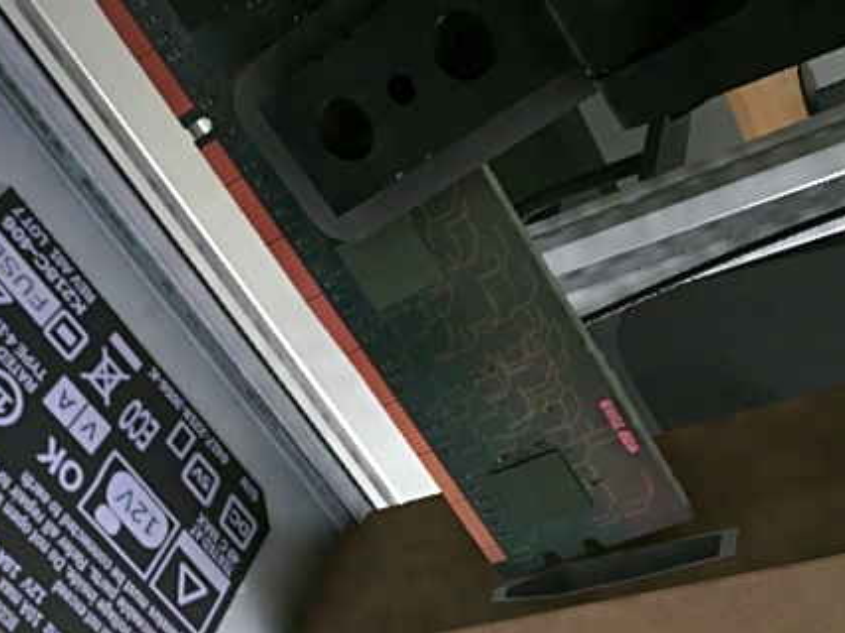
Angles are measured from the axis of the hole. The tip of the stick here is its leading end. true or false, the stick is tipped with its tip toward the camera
true
